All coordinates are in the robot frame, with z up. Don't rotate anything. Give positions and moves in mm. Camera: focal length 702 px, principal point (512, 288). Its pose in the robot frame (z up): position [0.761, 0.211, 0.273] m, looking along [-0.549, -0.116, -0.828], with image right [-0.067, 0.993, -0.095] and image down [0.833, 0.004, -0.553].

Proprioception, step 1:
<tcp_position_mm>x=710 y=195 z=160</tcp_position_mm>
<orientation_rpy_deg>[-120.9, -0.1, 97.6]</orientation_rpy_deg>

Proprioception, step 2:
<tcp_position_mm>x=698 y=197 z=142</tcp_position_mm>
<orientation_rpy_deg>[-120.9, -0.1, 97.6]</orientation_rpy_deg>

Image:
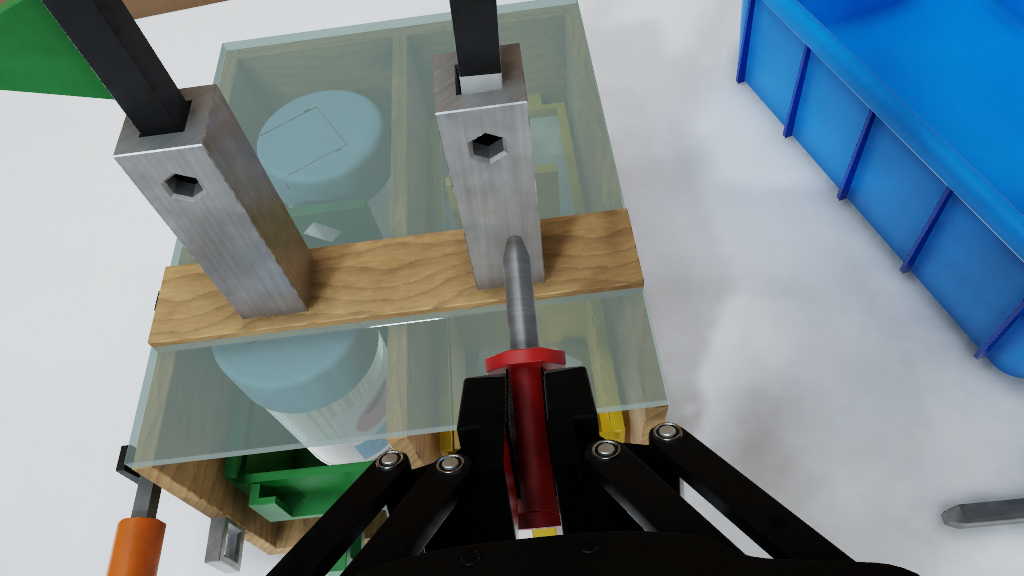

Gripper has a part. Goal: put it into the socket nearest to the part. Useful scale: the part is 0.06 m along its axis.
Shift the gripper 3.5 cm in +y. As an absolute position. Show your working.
Now at x=698 y=197 z=142
Move by x=0 y=35 z=0
x: 698 + 0 = 698
y: 197 + 35 = 232
z: 142 + 0 = 142
Final answer: x=698 y=232 z=142

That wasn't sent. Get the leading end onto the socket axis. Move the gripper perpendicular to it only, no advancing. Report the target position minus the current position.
x=1 y=-4 z=7

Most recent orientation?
[-120.9, -0.1, 97.6]

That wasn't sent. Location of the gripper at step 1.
x=710 y=195 z=160
